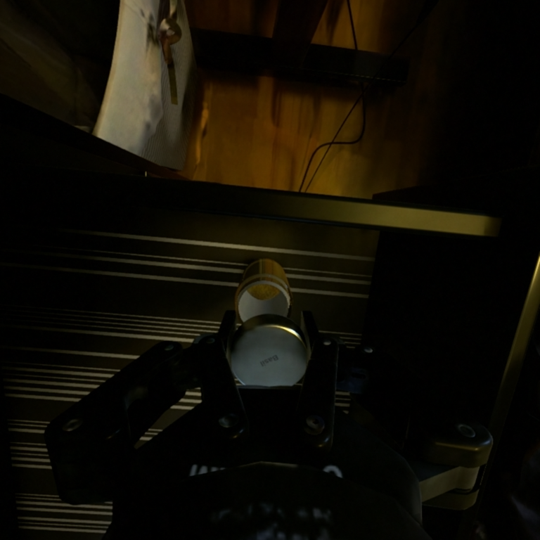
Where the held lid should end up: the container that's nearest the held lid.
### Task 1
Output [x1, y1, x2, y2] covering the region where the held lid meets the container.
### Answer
[200, 240, 360, 400]
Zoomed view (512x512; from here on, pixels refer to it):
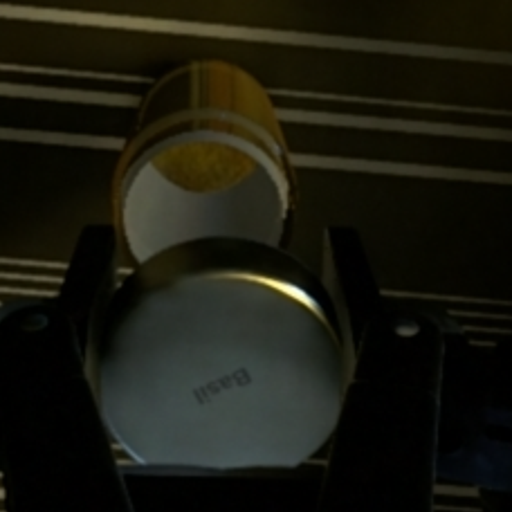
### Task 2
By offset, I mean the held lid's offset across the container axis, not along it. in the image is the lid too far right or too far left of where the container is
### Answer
too far right
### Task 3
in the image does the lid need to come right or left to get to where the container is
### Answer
left
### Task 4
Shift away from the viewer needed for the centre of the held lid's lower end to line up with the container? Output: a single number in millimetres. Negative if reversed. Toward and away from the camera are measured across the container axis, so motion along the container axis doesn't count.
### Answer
-13.5
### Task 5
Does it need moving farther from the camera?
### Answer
No.
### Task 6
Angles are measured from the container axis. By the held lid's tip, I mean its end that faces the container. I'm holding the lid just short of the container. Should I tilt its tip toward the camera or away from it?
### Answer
Away from the camera.
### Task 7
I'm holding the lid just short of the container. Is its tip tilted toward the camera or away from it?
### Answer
Toward the camera.
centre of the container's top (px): [204, 201]
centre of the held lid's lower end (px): [220, 342]
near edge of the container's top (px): [203, 111]
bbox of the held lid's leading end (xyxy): [102, 234, 339, 441]
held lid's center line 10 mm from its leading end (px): [221, 374]
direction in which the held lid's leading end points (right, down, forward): [-0.02, -0.30, 0.95]
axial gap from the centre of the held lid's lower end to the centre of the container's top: 42.0 mm
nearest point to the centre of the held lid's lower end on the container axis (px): [203, 274]
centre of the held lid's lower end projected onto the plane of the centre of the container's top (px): [218, 257]
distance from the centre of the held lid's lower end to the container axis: 13.9 mm
